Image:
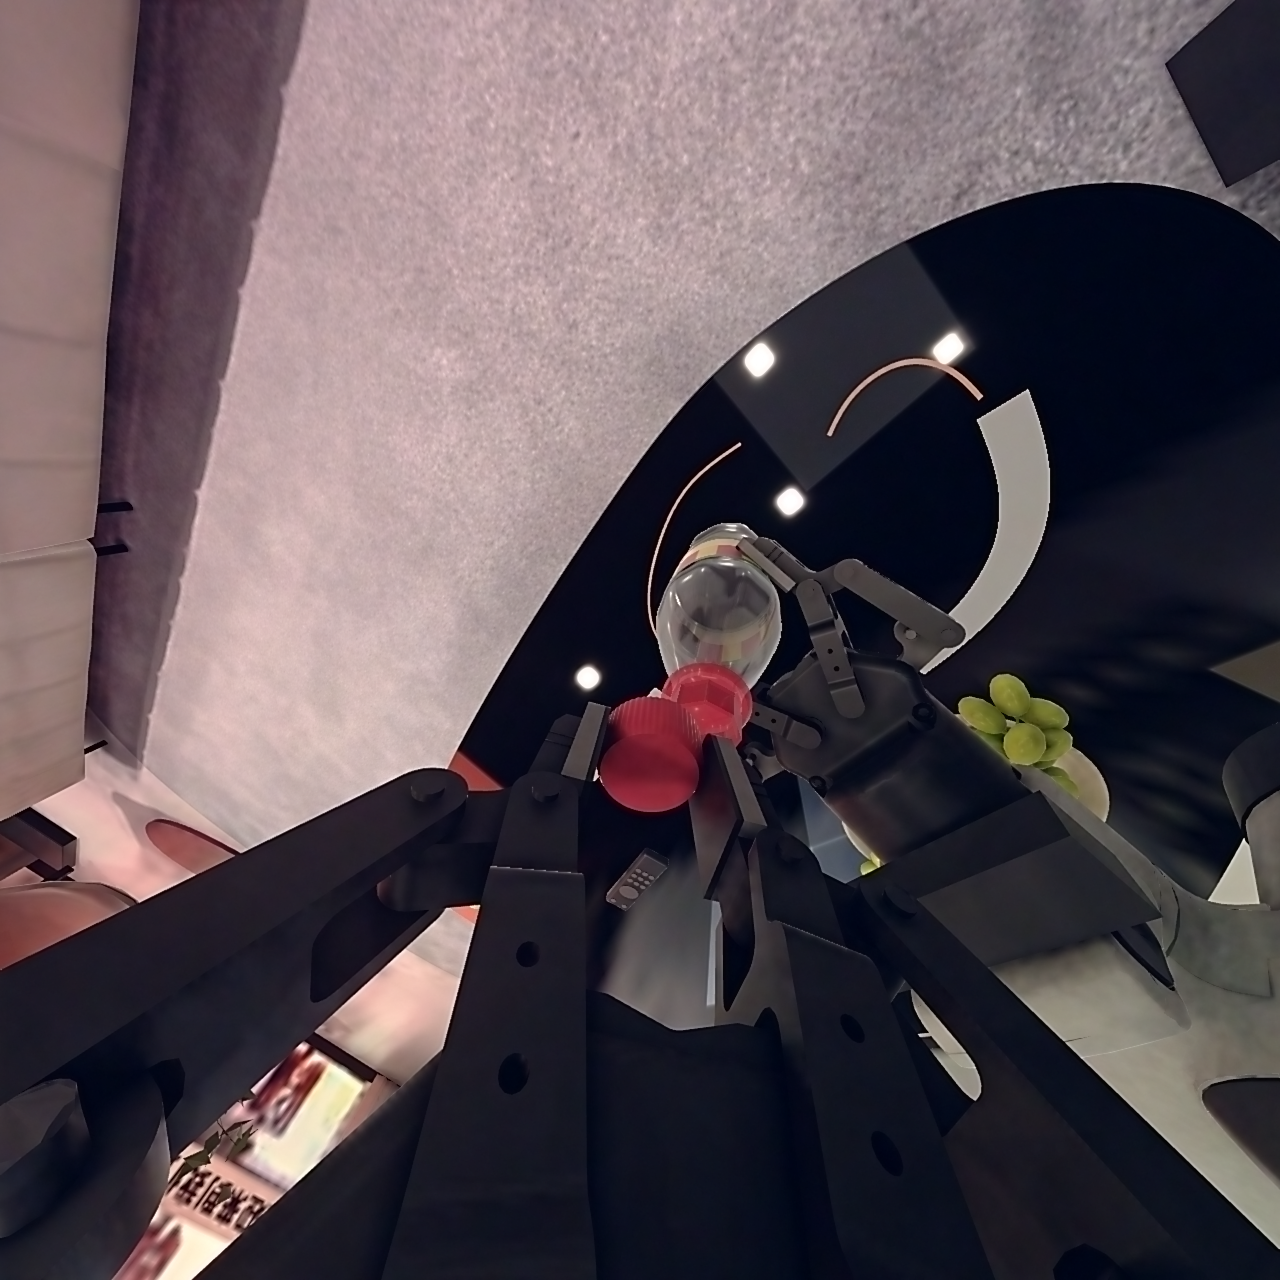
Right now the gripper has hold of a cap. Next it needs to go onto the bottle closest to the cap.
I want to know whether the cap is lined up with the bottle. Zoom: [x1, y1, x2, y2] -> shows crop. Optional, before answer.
[500, 600, 800, 900]
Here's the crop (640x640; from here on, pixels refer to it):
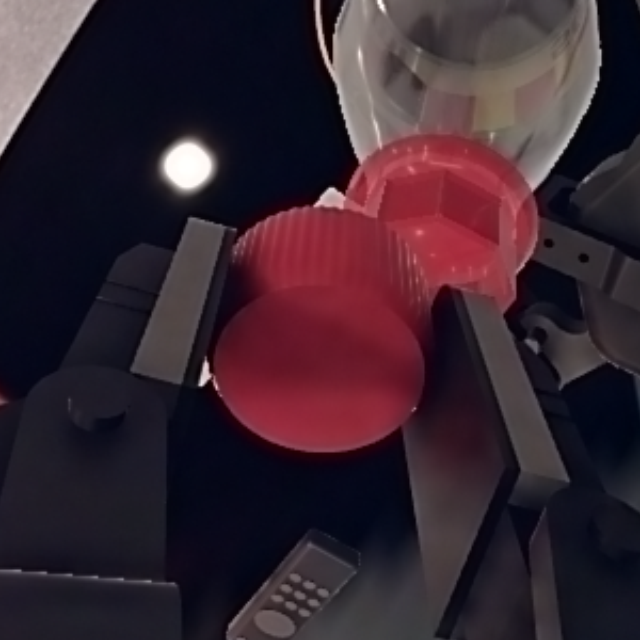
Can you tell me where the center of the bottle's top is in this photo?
(430, 283)
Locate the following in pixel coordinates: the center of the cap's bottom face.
(322, 295)
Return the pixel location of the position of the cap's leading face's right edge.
(426, 311)
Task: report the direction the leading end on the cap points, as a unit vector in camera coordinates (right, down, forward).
[0.06, -0.38, 0.92]
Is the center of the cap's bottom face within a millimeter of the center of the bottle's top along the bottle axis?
no
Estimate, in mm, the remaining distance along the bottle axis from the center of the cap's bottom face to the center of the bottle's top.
7 mm
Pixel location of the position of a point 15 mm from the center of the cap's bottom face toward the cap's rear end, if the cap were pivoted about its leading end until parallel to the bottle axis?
(300, 371)
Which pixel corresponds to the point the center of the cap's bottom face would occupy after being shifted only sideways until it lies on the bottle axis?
(426, 312)
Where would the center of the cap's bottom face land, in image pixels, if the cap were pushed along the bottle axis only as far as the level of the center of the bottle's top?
(331, 267)
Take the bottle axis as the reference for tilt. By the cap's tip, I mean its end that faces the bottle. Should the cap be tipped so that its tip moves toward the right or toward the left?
Its tip should move toward the right.
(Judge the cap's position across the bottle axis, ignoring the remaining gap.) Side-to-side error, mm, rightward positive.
-15 mm
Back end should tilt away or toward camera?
away
